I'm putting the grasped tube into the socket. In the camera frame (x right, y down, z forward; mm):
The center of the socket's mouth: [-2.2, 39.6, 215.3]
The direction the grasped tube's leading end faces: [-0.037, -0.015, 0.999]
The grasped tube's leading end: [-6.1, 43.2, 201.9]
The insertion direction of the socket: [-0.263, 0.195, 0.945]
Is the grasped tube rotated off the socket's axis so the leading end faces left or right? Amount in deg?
13° right
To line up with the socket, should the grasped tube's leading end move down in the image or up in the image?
up
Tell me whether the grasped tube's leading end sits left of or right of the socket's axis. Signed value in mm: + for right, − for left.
-7
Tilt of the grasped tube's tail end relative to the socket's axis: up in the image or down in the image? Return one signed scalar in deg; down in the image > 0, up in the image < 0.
+12
